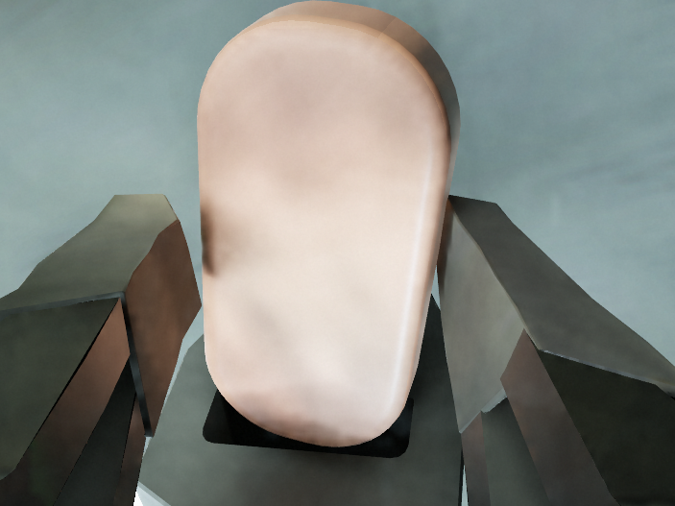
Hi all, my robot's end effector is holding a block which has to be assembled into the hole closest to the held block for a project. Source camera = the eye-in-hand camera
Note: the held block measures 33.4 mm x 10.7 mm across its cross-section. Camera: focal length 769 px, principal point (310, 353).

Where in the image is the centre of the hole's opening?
(306, 419)
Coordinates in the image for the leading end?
(305, 425)
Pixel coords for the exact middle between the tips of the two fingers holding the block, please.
(319, 225)
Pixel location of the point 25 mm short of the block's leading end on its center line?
(313, 305)
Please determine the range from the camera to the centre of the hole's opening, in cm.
13.6 cm
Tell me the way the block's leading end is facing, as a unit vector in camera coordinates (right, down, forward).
[-0.06, 0.79, 0.61]
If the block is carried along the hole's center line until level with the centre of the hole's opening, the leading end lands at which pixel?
(306, 431)
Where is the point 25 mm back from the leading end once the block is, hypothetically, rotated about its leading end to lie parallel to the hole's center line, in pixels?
(286, 318)
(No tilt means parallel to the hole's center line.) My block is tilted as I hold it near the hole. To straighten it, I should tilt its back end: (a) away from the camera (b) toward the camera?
b
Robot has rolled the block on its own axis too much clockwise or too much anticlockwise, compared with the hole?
clockwise
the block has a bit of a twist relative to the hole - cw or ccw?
cw
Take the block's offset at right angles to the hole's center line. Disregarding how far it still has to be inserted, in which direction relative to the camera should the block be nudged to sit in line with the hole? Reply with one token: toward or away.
away
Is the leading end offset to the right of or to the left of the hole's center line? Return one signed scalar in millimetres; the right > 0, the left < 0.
-0.5
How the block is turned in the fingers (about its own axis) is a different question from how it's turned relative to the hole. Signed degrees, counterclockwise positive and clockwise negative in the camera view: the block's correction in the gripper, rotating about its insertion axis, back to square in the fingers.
16°
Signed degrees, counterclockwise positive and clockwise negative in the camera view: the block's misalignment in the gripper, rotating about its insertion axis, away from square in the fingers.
-16°
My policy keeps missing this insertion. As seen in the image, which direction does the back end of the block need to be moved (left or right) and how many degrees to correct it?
Left, 10 degrees
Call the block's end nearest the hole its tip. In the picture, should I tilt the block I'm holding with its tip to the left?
No
